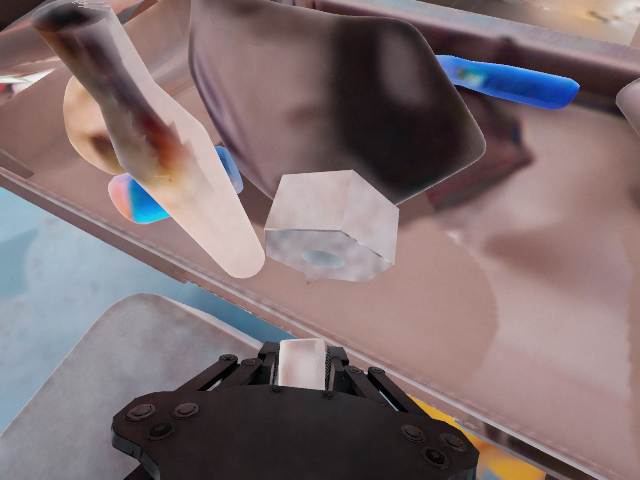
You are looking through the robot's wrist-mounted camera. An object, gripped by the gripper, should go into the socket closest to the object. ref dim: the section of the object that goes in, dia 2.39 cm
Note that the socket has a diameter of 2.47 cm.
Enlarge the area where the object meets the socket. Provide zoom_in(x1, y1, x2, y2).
zoom_in(240, 250, 430, 440)
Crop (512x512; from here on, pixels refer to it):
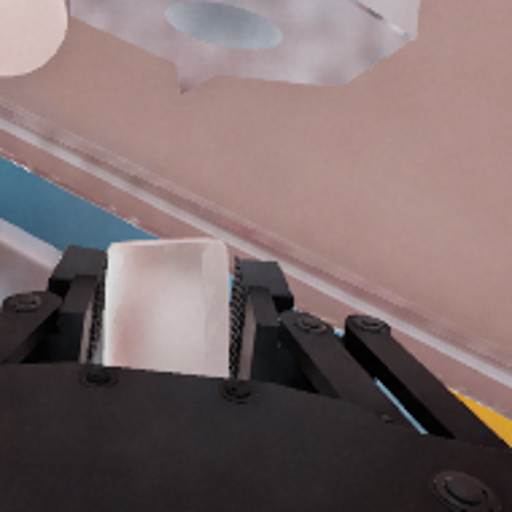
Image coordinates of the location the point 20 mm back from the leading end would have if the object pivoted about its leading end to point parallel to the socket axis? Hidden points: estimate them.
(141, 354)
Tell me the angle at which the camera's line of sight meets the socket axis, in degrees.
70°
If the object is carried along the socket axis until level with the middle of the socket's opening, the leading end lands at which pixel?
(210, 47)
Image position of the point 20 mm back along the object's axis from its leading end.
(167, 355)
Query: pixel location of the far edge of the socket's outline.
(218, 45)
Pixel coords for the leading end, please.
(166, 241)
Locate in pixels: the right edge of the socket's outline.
(282, 40)
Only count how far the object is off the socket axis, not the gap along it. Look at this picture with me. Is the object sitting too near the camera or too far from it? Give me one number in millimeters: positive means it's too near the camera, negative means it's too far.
-14.4 mm
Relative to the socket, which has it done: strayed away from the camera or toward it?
away
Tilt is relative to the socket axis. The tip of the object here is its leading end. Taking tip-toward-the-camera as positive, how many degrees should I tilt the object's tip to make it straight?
-5 degrees
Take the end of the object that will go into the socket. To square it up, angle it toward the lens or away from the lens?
Away from the lens
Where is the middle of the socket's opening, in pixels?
(223, 27)
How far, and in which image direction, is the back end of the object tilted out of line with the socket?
14° to the right
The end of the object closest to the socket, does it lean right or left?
It leans left.
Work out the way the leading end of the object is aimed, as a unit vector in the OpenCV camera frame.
[-0.03, -0.94, 0.33]
